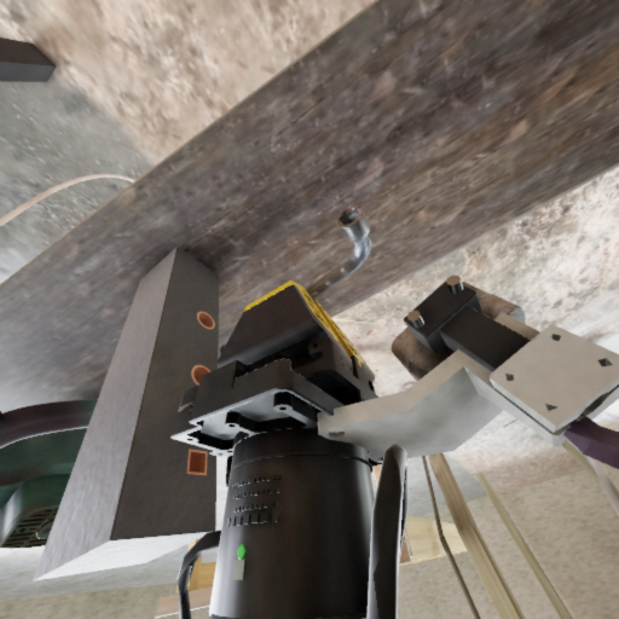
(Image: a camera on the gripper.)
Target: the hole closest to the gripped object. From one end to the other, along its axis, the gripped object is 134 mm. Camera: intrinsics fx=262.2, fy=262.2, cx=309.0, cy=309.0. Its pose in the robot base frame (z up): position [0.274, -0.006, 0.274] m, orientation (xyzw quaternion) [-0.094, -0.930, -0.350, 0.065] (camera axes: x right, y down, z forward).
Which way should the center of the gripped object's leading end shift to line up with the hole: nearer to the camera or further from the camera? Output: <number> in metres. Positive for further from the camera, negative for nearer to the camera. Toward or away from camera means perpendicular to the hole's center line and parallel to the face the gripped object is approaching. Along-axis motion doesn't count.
-0.0052

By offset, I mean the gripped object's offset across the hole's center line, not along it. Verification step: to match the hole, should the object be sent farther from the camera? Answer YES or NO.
NO

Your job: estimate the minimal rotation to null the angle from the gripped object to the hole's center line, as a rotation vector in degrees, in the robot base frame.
[-1, 1, -1]

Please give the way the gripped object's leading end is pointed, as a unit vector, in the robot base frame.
[0.87, 0.49, 0.02]

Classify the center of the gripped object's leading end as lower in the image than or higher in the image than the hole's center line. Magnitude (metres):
0.0034 m higher

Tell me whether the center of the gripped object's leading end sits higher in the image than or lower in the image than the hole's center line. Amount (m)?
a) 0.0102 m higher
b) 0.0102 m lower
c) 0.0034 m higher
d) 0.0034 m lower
c

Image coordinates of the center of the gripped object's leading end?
(226,354)

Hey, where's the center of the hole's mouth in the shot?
(202,376)

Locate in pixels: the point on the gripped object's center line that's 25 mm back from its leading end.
(250,336)

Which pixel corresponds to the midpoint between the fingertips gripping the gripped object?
(300,296)

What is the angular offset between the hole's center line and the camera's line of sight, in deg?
49

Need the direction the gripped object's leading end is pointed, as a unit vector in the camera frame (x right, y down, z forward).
[-0.78, 0.56, 0.26]

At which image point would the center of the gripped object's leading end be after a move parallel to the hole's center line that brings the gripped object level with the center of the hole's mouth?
(204,369)

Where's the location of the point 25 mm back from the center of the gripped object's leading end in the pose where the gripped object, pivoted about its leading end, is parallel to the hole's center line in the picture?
(251,336)
